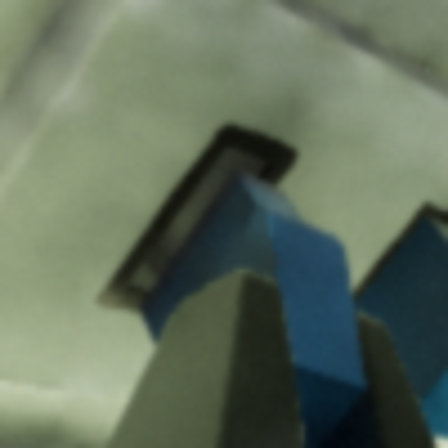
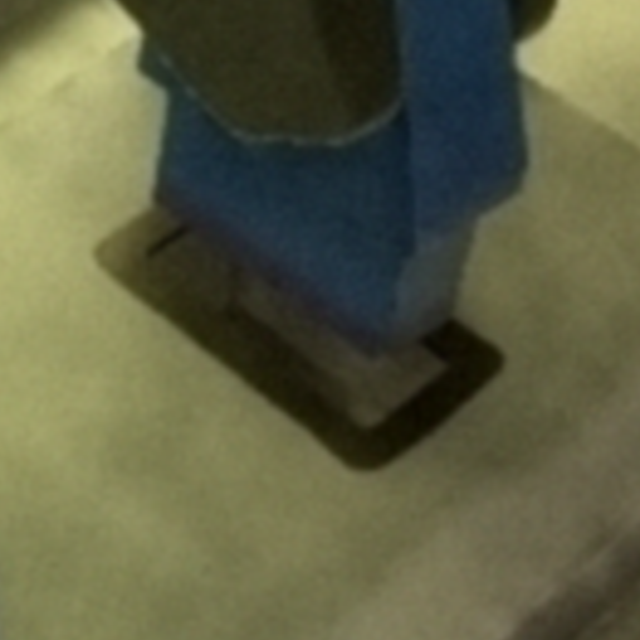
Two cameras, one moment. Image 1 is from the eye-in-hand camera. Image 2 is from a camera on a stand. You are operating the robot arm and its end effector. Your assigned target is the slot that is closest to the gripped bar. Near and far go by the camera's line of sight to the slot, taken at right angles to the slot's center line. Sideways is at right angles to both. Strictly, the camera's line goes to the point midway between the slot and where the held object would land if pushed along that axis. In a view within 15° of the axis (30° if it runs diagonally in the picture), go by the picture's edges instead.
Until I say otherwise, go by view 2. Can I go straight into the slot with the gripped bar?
No. Swing the gripped bar's rear end 9.4° to the left and 9.3° toward the viewer, pivoting on its leading end. Roll it 2.1° clockwise, as seen from its rear end. Move the gripped bar 1 mm toward the viewer. Then guide it straight in.
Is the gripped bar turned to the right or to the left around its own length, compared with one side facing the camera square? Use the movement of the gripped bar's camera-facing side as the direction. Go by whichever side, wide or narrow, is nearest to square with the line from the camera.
left
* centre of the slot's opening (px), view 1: (198, 226)
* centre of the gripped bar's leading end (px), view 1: (210, 249)
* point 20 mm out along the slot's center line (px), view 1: (295, 354)
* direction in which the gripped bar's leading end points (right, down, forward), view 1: [-0.36, -0.57, 0.74]
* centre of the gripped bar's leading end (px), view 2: (299, 258)
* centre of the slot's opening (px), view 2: (296, 306)
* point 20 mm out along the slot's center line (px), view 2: (292, 71)
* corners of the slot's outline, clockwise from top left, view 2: (140, 253), (230, 190), (457, 359), (365, 432)
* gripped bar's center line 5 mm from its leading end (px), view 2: (313, 192)
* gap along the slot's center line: 4 mm
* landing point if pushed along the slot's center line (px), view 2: (299, 298)
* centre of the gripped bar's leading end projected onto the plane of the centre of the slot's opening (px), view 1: (193, 227)
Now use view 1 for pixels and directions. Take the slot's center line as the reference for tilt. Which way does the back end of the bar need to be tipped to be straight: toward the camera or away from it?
The back end needs to be tipped away from the camera.
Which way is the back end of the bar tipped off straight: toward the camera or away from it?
The back end is tipped toward the camera.
